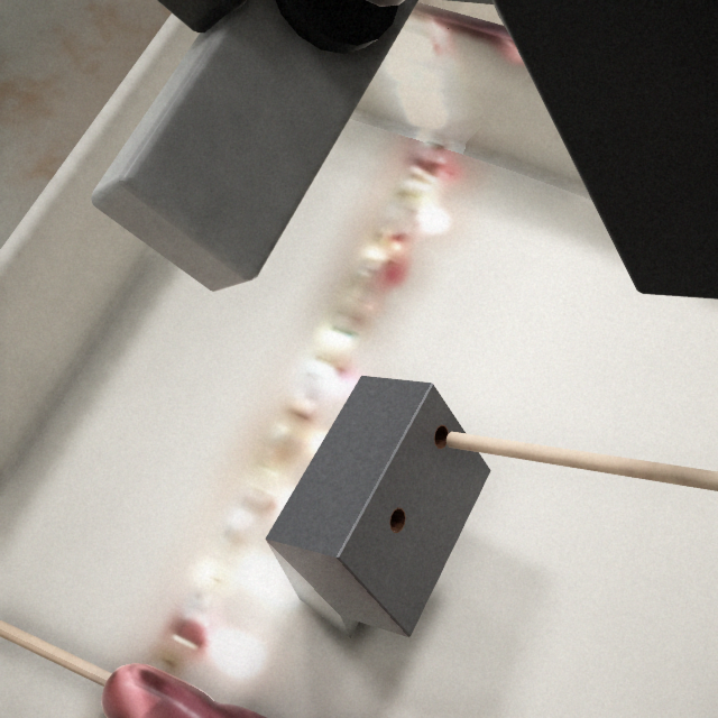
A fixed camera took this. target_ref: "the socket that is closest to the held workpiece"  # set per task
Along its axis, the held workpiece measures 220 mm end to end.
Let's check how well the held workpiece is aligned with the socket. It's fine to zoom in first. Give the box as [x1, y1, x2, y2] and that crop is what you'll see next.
[410, 390, 530, 510]
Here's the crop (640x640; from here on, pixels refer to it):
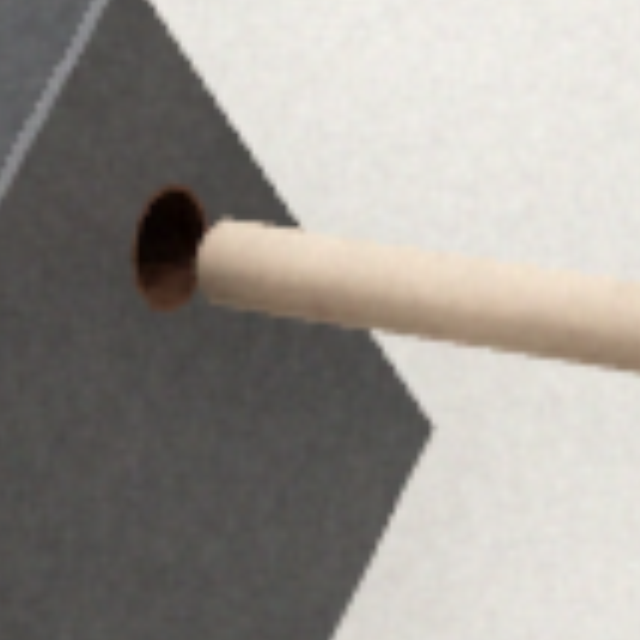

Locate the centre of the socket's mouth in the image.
(170,247)

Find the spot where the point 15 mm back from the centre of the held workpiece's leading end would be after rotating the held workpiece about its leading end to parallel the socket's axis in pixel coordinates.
(484,300)

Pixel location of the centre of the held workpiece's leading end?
(215,261)

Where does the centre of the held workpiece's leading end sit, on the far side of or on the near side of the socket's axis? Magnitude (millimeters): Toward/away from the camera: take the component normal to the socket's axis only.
far side, 2 mm

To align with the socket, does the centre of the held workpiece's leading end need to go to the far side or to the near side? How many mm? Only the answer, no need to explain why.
near side, 2 mm

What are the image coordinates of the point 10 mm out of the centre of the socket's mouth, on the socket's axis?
(347,273)

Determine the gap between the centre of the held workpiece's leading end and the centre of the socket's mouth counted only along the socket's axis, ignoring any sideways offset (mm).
1 mm

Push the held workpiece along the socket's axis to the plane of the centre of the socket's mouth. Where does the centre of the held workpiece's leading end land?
(196,258)

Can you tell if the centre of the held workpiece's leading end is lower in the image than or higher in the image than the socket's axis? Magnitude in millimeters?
0 mm
